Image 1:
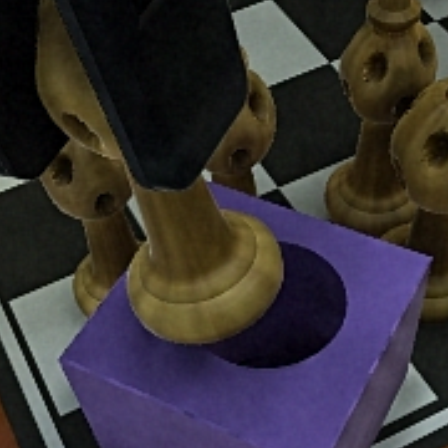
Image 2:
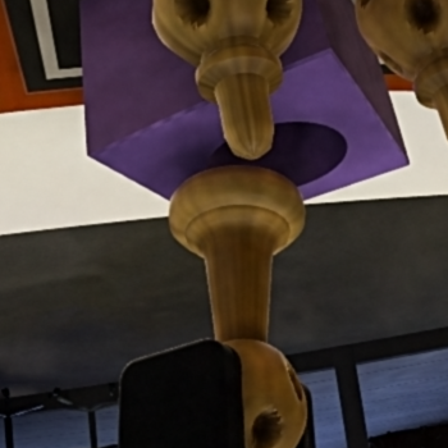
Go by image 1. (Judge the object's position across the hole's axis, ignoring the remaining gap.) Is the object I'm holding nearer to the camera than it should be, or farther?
It's nearer than it should be.
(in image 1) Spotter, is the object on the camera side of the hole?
Yes
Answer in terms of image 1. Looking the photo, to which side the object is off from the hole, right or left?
Left
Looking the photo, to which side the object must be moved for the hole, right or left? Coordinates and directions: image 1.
Right
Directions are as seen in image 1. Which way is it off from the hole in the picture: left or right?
Left
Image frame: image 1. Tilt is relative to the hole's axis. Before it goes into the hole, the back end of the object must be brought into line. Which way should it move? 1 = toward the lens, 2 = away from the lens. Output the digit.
1
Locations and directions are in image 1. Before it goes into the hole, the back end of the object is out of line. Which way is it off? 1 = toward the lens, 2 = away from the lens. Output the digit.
2
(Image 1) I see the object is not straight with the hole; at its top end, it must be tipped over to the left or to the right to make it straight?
It must be tipped to the right.
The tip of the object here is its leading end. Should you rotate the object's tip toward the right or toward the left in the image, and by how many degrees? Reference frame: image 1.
Toward the left, 10°
